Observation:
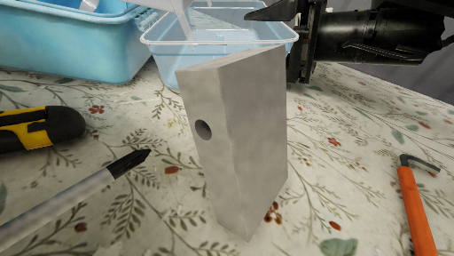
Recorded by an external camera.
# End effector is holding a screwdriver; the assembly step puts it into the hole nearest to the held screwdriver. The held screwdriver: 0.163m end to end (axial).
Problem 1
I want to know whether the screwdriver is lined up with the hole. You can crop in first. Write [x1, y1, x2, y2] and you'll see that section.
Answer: [40, 20, 260, 240]
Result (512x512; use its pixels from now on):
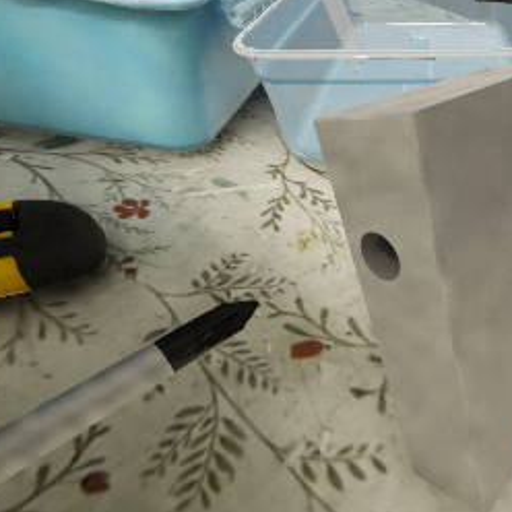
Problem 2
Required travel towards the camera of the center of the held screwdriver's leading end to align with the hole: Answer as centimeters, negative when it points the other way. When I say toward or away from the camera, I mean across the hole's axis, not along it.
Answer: 0.2
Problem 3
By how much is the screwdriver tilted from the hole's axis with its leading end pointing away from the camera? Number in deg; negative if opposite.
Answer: -1
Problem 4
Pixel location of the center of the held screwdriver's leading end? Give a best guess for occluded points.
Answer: [257, 302]
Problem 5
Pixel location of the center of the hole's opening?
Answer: [379, 257]
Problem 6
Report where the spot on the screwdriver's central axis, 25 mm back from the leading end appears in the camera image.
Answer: [74, 410]
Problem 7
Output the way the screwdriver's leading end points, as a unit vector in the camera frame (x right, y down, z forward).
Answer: [0.61, -0.45, 0.66]
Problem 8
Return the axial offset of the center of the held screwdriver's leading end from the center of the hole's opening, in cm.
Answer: 2.4 cm
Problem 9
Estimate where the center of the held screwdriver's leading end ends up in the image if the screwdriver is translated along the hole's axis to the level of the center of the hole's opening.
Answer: [363, 239]
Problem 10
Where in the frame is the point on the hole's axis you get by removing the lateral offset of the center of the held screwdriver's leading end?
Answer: [276, 324]
